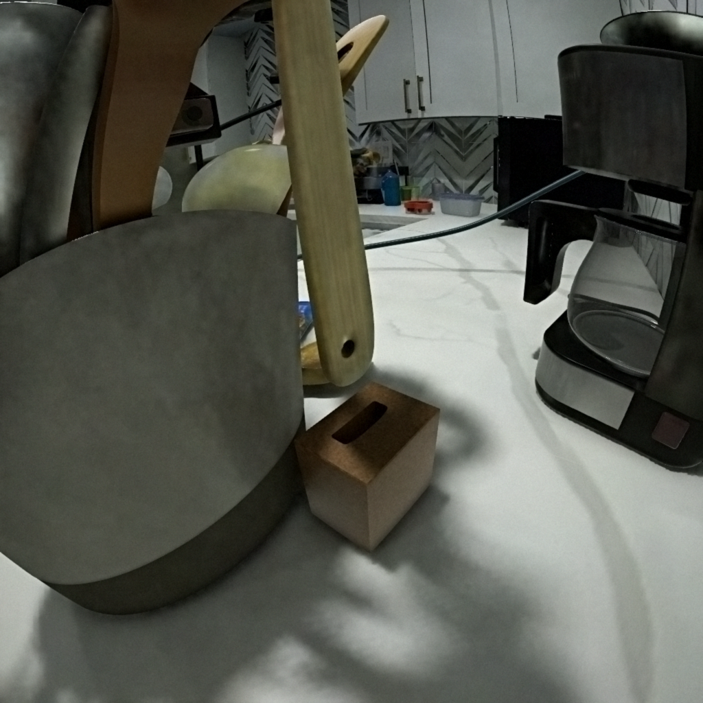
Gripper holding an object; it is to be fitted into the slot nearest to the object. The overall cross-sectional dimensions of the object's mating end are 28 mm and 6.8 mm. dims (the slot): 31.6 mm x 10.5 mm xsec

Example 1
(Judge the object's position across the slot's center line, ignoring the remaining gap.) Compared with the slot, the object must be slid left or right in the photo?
Right
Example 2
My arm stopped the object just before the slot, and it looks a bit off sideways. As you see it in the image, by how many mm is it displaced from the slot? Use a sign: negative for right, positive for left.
+3 mm
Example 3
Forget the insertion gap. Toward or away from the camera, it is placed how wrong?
Too far away from the camera
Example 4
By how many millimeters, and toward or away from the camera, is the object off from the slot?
4 mm away from the camera.
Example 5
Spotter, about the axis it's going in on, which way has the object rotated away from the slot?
Clockwise
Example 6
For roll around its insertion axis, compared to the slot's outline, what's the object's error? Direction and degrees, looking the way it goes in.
Clockwise 3°
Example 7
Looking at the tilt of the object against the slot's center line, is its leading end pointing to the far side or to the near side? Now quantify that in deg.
3 deg to the far side
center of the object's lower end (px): (352, 378)
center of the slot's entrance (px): (362, 422)
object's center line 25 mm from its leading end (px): (346, 327)
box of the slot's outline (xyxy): [333, 401, 386, 444]
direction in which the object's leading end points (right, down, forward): [0.09, 0.83, 0.54]
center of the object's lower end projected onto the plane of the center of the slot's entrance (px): (355, 416)
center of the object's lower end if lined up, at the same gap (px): (359, 383)
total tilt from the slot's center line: 4 deg
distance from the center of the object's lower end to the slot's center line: 5 mm
